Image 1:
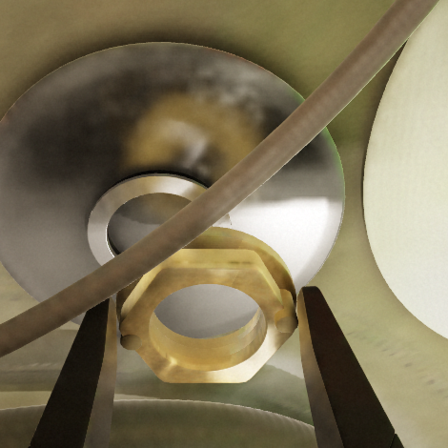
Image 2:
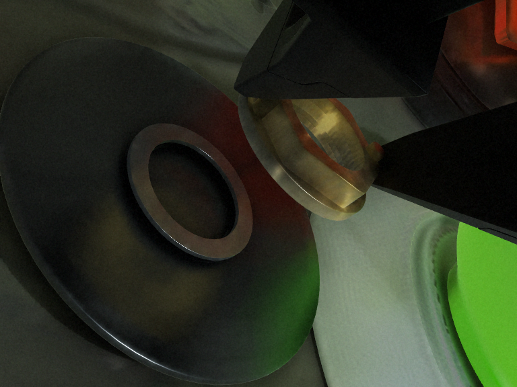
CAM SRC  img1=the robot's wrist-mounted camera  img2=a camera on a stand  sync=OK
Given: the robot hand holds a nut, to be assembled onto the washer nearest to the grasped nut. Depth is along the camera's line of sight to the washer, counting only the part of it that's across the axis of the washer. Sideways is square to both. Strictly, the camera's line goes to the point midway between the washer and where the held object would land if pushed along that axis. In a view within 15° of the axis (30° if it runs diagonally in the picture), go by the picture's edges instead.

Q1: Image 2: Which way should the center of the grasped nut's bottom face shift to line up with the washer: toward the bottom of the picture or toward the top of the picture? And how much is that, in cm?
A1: up, 0.9 cm
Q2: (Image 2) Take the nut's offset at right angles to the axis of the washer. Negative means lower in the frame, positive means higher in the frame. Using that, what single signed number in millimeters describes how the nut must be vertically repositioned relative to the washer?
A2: +9 mm
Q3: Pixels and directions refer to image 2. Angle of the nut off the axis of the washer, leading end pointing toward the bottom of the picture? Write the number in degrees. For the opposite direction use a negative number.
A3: 3
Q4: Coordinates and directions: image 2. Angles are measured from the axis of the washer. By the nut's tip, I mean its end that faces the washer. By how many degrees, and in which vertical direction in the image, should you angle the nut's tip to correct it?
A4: 3° up
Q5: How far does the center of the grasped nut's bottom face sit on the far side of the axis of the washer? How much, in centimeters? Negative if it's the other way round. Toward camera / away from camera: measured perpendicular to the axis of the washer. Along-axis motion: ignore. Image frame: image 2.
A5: 0.9
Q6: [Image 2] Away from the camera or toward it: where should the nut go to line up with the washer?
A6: Toward it
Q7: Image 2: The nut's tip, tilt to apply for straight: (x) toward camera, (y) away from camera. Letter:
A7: y
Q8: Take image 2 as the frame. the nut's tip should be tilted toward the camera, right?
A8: no
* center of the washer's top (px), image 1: (160, 237)
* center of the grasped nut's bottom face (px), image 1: (205, 298)
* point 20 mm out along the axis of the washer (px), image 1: (158, 283)
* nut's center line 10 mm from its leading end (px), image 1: (207, 326)
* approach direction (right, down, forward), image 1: [-0.03, -0.53, 0.85]
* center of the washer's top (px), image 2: (196, 187)
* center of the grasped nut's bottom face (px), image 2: (300, 150)
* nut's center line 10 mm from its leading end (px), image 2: (326, 128)
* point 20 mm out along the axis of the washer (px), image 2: (242, 151)
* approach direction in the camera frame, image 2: [-0.68, 0.49, 0.54]
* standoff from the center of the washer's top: 2.9 cm
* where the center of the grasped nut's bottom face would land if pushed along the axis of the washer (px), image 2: (229, 201)
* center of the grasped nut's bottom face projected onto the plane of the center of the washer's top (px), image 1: (200, 228)
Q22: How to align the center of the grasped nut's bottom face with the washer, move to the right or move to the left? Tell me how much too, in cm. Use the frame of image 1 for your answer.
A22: left, 1.3 cm
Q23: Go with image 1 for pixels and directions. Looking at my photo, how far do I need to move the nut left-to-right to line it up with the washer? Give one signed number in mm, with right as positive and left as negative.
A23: -13 mm
